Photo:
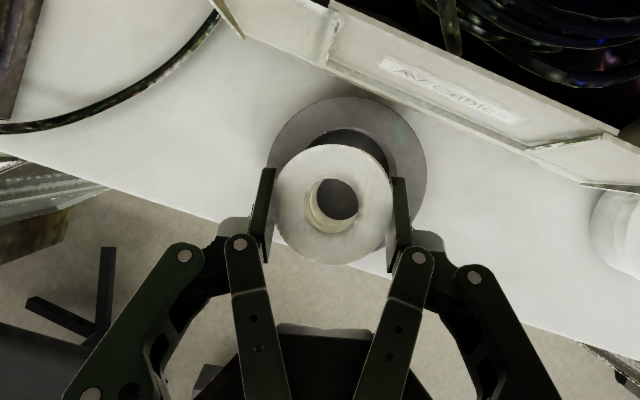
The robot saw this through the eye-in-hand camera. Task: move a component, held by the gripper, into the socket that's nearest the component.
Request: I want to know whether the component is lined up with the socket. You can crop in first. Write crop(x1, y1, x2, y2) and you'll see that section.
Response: crop(210, 80, 430, 300)
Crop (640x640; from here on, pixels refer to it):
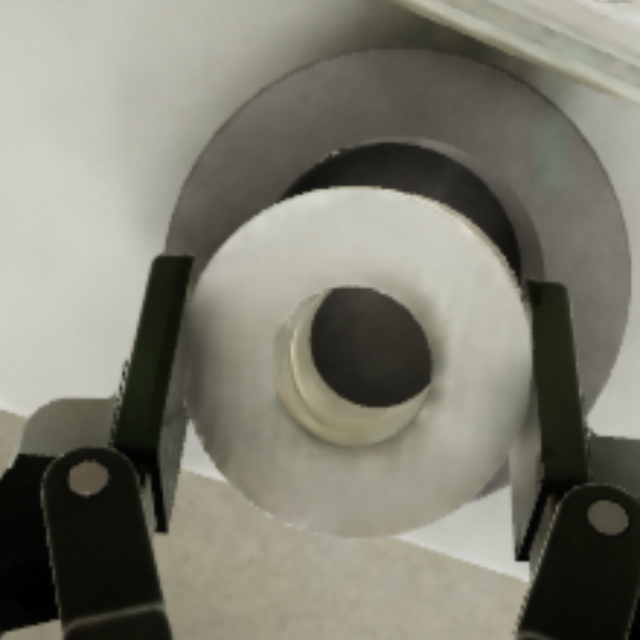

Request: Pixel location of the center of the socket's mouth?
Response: (399, 286)

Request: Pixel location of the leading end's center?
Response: (376, 341)

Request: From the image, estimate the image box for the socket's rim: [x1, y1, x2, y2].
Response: [251, 136, 544, 431]

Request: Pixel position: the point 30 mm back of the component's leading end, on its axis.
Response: (352, 365)

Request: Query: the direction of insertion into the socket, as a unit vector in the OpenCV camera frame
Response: [-0.05, -0.13, 0.99]

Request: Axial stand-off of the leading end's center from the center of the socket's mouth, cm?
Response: Hard to tell when looking along the axis: roughly 0.50 to 2.60 cm. A look from the side would settle it.

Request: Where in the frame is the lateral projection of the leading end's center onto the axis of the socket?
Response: (404, 289)

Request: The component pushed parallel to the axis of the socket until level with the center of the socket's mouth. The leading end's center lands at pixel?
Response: (372, 336)

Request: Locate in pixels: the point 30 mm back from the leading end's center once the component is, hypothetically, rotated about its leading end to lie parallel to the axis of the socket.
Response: (396, 366)

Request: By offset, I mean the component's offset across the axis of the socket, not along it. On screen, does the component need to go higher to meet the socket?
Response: Yes

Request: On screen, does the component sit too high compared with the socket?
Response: No

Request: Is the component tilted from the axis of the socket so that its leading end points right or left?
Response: Right

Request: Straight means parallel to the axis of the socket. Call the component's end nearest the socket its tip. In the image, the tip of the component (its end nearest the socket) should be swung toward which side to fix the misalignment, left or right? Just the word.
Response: left

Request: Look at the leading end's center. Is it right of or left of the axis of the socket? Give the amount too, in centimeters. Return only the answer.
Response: Left, 0.47 cm

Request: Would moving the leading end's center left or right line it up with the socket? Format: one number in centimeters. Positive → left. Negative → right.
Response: -0.47
